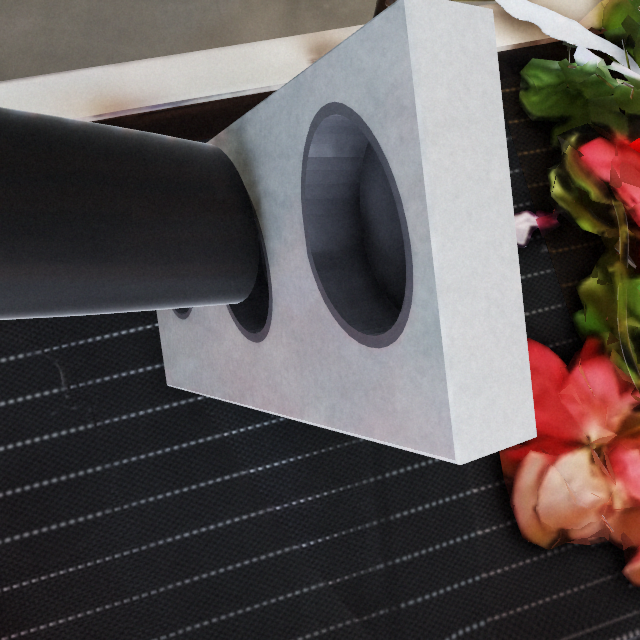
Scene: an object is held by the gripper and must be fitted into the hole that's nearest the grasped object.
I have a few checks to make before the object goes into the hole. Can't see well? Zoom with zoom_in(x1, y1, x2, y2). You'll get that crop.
zoom_in(0, 30, 380, 410)
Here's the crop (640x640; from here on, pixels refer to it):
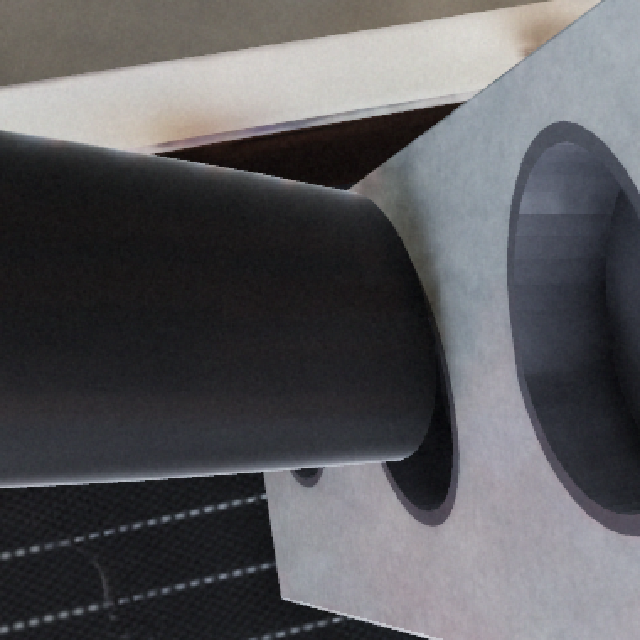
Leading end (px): (375, 327)
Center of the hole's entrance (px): (401, 378)
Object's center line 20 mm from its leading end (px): (260, 322)
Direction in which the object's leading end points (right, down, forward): [0.73, -0.07, 0.68]
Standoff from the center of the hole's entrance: 4.8 mm
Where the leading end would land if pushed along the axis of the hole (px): (402, 326)
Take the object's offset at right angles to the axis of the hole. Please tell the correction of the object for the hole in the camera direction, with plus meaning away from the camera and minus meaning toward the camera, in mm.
+2.2 mm
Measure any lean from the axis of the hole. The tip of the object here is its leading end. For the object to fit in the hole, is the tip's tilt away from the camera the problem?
Yes
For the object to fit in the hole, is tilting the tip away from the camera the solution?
No
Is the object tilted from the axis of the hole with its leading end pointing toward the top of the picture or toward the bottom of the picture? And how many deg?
5 degrees down
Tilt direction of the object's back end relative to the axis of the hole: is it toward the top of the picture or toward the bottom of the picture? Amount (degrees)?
5 degrees up
